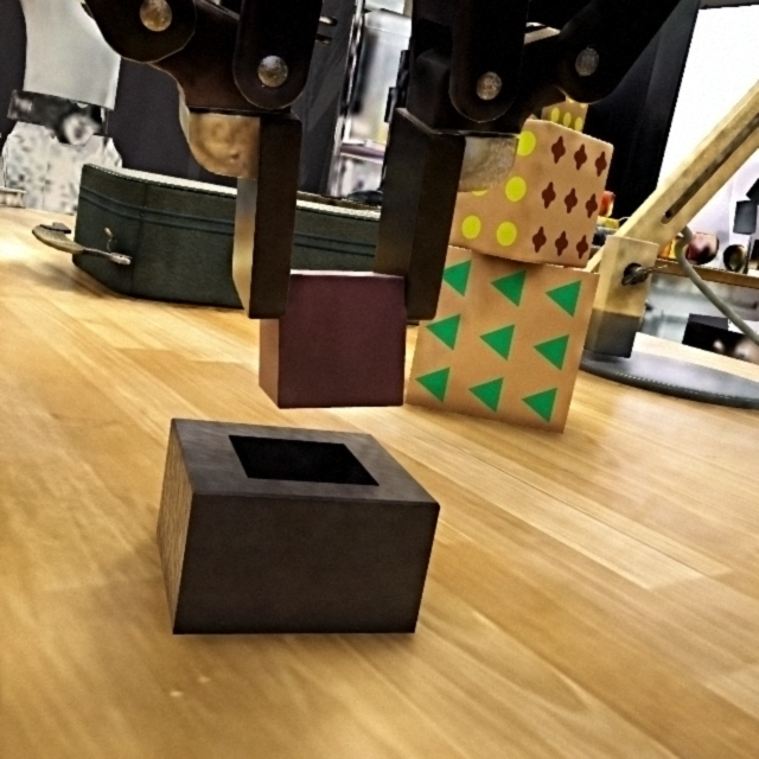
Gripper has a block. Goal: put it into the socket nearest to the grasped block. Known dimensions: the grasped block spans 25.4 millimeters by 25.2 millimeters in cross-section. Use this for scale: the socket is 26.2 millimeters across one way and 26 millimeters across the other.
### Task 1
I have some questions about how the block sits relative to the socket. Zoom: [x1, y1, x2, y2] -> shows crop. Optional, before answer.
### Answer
[130, 190, 470, 530]
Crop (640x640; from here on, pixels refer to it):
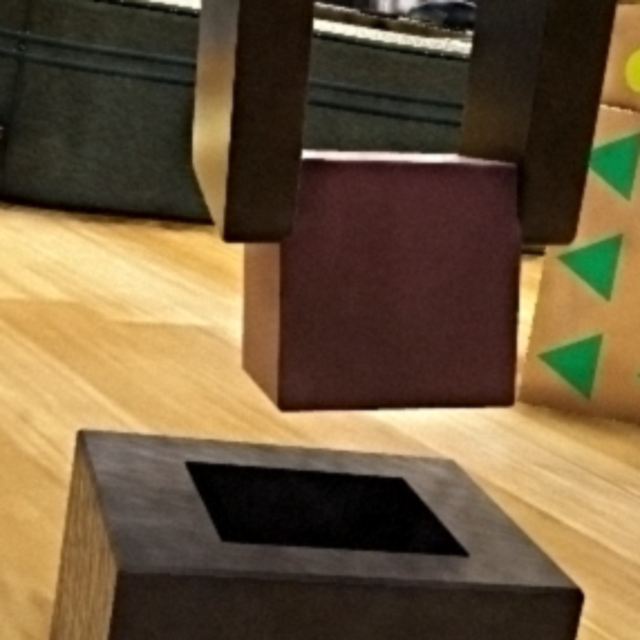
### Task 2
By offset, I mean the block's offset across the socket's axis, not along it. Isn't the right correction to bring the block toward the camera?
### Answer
Yes
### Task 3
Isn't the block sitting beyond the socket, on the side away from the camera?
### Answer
Yes
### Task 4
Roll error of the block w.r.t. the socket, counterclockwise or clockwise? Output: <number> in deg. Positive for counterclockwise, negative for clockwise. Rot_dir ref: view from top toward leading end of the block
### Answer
-2.2
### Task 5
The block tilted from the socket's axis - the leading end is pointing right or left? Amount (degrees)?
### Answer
Right, 8.0 degrees
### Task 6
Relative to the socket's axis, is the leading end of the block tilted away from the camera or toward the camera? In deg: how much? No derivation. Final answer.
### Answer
Toward, 2.8 degrees
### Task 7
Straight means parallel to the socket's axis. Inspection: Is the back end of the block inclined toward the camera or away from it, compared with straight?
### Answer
The back end is inclined 2.8° away from the camera.
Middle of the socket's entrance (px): x=321, y=506
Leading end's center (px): x=372, y=388
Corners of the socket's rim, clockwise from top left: x=183, y=460, x=402, y=477, x=471, y=557, x=222, y=542
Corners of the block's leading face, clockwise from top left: x=241, y=370, x=451, y=367, x=516, y=408, x=278, y=413
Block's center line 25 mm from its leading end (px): x=378, y=163
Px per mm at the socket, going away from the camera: 2.8
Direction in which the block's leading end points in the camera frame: [-0.04, 0.99, 0.16]
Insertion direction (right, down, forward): [-0.18, 0.96, 0.20]
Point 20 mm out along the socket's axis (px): x=350, y=329
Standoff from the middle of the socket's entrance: 12.5 mm
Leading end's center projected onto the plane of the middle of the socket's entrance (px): x=354, y=494
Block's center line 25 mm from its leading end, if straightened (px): x=410, y=167
